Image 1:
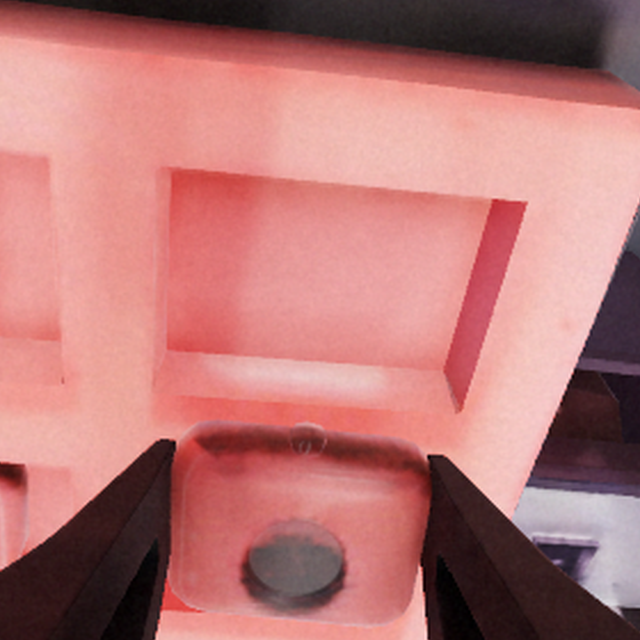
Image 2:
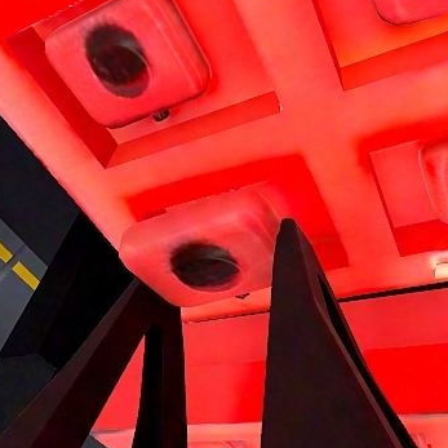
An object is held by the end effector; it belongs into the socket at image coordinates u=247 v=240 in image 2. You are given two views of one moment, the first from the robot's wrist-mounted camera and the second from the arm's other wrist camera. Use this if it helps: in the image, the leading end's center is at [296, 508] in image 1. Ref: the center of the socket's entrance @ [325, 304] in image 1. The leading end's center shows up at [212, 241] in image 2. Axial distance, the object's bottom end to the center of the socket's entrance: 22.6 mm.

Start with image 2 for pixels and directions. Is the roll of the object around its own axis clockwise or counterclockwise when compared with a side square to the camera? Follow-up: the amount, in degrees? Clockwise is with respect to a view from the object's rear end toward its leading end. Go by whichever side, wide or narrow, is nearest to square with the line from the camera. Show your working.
Across its leading end, its midline runs from [148, 260] to [282, 219]
Square to the camera, that would run from [136, 240] to [287, 241]
So it's rolled about 28° counterclockwise
=> counterclockwise, 28°
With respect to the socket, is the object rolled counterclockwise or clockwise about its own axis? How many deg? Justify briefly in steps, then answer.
Across its leading end, its midline runs from [148, 260] to [282, 219]
Matched to the socket, that would run from [148, 259] to [283, 220]
So it's rolled about 1° counterclockwise
=> counterclockwise, 1°
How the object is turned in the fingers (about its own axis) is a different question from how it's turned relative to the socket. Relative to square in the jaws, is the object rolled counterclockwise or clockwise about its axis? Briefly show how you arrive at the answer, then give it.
Across its leading end, its midline runs from [148, 260] to [282, 219]
Square in the fingers, that would run from [151, 262] to [281, 217]
So it's rolled about 3° clockwise
=> clockwise
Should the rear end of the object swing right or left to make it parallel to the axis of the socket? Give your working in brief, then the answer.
Leading end at [212, 241]
10 mm back along its center line: [211, 274]
If it were straight, that would be at [206, 272]
The difference has a component of 5.0 px right
At about 3.95 px/mm, that's 5.0 / 3.95 = 1.3 mm
Its rear end leans asin(1.3 / 10) = 7° that way, so its leading end points left
=> left
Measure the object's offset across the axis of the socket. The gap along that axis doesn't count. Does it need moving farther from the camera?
Yes.
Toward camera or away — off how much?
24.5 mm toward the camera.
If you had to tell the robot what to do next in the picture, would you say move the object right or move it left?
I'd say move it right.
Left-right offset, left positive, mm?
10.6 mm
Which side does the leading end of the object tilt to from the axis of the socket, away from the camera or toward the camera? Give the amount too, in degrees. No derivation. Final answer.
toward, 5°
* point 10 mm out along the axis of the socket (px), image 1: [329, 338]
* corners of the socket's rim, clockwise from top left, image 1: [154, 164], [529, 199], [461, 415], [150, 393]
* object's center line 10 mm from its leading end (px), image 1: [295, 555]
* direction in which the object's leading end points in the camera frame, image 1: [0.03, -0.35, 0.94]
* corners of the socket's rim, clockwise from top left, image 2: [139, 214], [309, 168], [352, 265], [201, 293]
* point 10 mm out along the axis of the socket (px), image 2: [245, 264]
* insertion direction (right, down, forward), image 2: [0.10, -0.56, 0.82]
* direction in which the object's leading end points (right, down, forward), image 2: [-0.02, -0.64, 0.77]
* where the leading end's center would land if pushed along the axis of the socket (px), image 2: [222, 185]
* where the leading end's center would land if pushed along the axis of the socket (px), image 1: [293, 413]
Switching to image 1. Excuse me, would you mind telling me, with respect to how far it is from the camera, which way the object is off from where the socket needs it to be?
Too far from the camera
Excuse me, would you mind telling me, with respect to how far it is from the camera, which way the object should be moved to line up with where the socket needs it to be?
Nearer the camera
